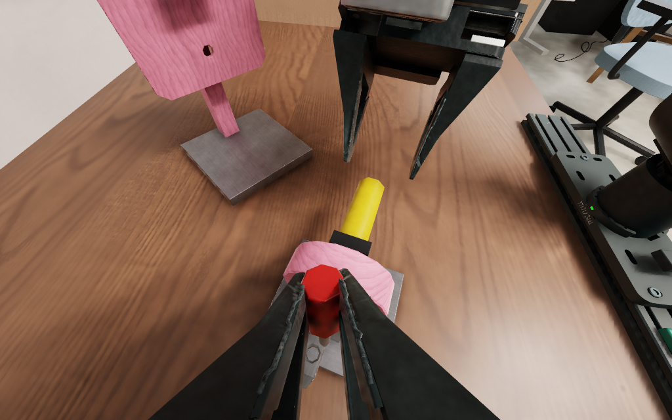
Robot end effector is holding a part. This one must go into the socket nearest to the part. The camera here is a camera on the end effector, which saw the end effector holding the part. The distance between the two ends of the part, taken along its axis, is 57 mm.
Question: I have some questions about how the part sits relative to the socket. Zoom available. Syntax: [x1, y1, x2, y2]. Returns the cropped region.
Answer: [270, 300, 370, 400]
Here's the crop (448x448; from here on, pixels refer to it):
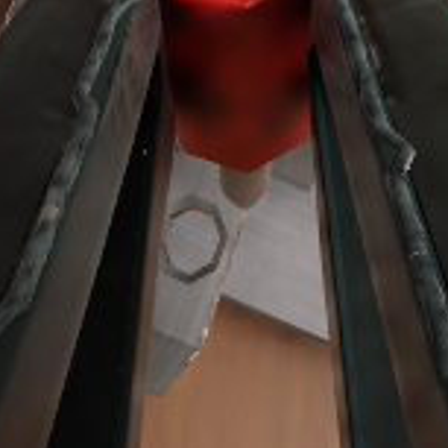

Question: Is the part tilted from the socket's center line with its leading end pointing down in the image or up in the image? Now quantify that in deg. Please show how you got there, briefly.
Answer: Leading end at (245, 198)
30 mm back along its center line: (242, 75)
If it were straight, that would be at (242, 172)
The difference has a component of 98.2 px up in the image
At about 11.88 px/mm, that's 98.2 / 11.88 = 8.3 mm
Its back end leans asin(8.3 / 30) = 16° that way, so its leading end points down in the image
Final answer: 16° down

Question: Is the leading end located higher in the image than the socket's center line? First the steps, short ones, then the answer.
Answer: Leading end at (245, 198), socket at (189, 238)
Gap along the axis ≈ 15.4 mm
Pushed straight in, it lands at (246, 208)
Its miss has a component of 29.7 px up in the image
Scale that way ≈ 9.25 px/mm
Offset = 29.7 / 9.25 = 3.2 mm
Final answer: yes
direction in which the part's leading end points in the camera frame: [-0.02, 0.76, 0.65]
